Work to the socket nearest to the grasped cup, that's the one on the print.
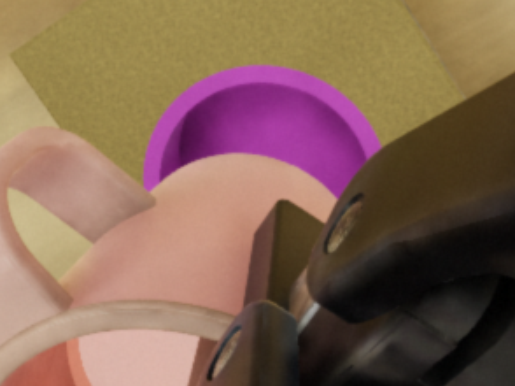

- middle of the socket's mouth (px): (263, 186)
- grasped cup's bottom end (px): (247, 256)
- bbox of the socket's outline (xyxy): [160, 82, 370, 283]
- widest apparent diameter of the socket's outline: 213 px
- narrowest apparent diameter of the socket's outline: 198 px
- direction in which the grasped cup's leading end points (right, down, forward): [0.18, -0.31, 0.93]
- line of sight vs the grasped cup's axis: 32°
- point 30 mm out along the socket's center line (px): (250, 229)
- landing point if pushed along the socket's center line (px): (272, 168)
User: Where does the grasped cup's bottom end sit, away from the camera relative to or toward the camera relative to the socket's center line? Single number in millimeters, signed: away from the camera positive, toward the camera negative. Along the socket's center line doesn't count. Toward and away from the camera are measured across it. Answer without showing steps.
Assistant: -5.6
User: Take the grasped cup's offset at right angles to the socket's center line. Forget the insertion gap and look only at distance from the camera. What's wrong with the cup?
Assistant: Too close to the camera.
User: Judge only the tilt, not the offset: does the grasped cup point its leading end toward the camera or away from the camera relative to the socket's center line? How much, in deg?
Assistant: toward, 6°
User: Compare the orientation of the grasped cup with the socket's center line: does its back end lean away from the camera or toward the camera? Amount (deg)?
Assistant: away, 6°
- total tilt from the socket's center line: 6°
